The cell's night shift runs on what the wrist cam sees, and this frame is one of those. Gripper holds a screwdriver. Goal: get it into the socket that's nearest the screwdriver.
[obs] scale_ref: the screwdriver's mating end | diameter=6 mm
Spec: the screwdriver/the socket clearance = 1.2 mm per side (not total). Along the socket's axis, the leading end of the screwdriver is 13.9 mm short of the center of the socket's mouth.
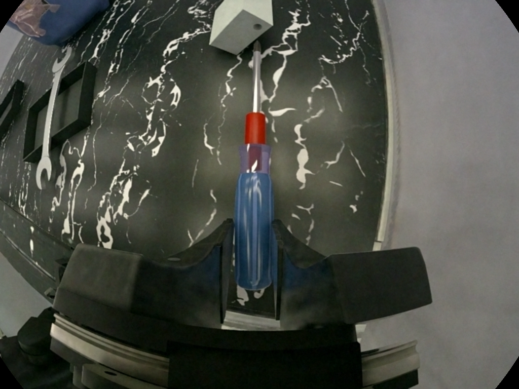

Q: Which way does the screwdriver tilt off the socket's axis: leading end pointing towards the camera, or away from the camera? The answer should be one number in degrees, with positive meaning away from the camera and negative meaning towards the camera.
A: 0
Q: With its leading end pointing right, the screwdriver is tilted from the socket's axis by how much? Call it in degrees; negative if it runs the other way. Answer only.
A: 1
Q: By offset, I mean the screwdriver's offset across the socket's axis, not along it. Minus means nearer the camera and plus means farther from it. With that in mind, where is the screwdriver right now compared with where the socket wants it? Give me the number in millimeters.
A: +5.3 mm
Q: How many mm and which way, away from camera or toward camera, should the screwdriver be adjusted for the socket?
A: 5.3 mm toward the camera.
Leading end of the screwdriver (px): [257, 40]
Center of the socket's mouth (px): [257, 27]
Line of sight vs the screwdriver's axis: 46 degrees
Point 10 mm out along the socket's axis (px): [257, 34]
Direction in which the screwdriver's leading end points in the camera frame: [0.01, -1.00, 0.05]
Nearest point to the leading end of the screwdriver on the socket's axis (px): [257, 36]
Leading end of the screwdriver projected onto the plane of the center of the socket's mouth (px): [257, 30]
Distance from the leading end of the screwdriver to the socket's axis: 5.3 mm
